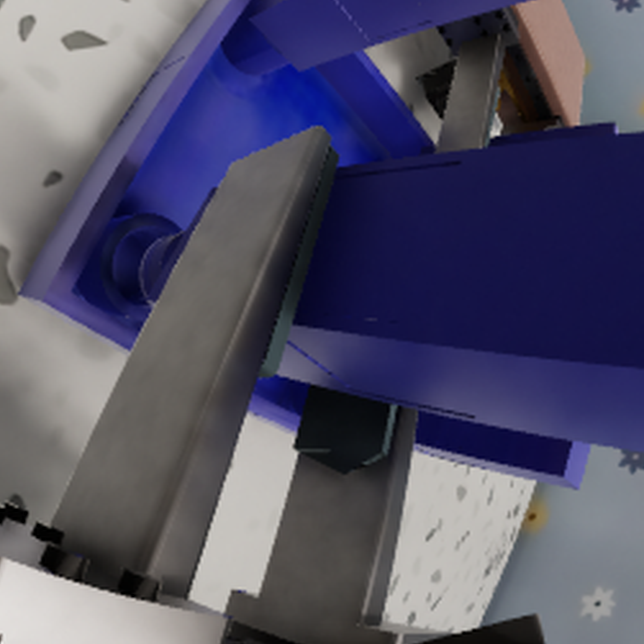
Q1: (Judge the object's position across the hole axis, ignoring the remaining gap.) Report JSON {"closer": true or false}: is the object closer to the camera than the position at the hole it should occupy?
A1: {"closer": true}

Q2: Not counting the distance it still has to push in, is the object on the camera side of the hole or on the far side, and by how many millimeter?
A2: On the camera side, 2.6 mm.

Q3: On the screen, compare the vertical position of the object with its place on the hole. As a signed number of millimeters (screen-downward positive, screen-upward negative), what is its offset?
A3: +1.8 mm
